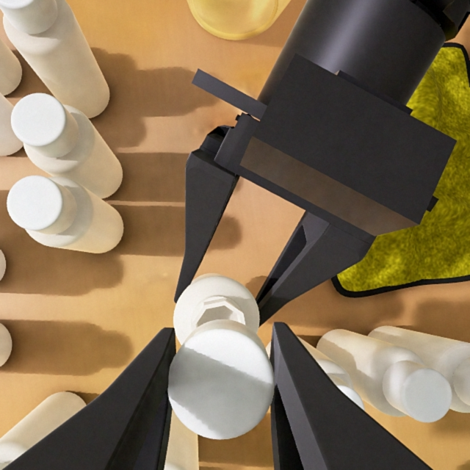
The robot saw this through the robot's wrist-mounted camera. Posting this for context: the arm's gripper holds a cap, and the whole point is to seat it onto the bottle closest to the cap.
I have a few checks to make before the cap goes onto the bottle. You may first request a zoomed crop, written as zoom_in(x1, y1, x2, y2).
zoom_in(120, 250, 280, 410)
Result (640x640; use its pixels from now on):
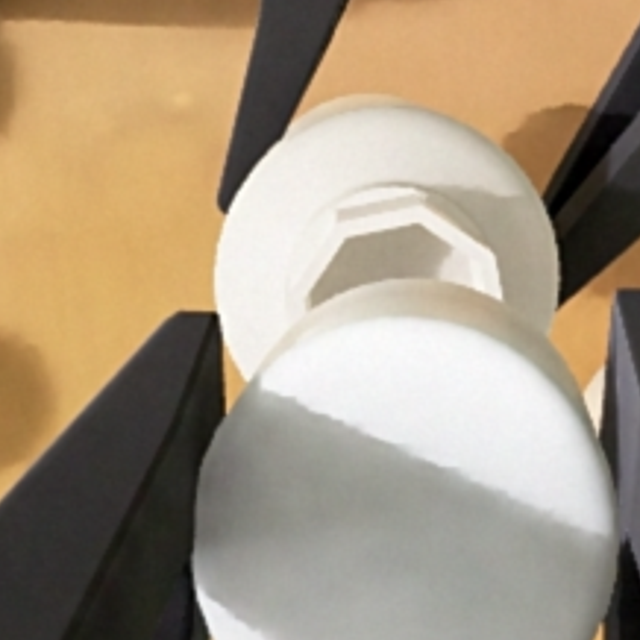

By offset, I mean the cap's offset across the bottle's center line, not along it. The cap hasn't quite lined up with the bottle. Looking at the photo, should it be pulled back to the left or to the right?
It should be pulled back to the right.

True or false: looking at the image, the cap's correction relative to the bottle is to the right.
True

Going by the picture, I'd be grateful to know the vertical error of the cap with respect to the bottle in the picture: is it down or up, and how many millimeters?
Down, 5 mm

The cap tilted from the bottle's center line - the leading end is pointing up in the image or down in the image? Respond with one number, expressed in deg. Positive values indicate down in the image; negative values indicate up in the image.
1
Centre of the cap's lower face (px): (413, 461)
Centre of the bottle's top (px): (400, 318)
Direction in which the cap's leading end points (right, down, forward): [0.00, 0.10, 1.00]
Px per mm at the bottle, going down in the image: 11.4

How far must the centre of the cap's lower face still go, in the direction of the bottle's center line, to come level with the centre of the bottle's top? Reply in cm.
Unclear from nearly end-on: about 3.1 to 4.8 cm. A side view would settle it.
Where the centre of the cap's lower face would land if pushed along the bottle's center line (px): (393, 377)
